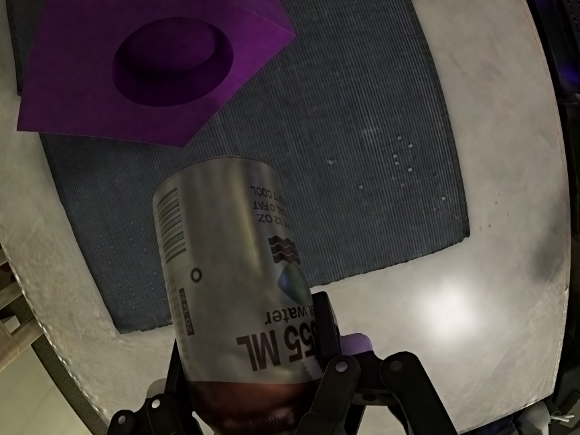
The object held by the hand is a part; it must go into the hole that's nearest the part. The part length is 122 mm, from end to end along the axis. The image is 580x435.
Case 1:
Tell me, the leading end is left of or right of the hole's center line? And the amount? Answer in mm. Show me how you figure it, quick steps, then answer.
Leading end at [213, 183], hole at [171, 66]
Gap along the axis ≈ 72.1 mm
Pushed straight in, it lands at [194, 83]
Its miss has a component of 19.3 px right
Scale that way ≈ 1.68 px/mm
Offset = 19.3 / 1.68 = 11.5 mm
Answer: Right, 11.5 mm

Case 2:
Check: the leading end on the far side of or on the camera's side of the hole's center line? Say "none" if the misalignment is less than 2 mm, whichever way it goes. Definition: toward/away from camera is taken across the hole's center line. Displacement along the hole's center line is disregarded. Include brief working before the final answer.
Leading end at [213, 183], hole at [171, 66]
Gap along the axis ≈ 72.1 mm
Pushed straight in, it lands at [194, 83]
Its miss has a component of 20.7 px away from the camera
Scale that way ≈ 1.13 px/mm
Offset = 20.7 / 1.13 = 18.3 mm
Answer: Far side

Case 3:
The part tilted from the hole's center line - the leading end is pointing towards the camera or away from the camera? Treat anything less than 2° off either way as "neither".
Away
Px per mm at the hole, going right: 1.7
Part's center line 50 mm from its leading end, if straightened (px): [235, 276]
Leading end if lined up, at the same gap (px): [187, 172]
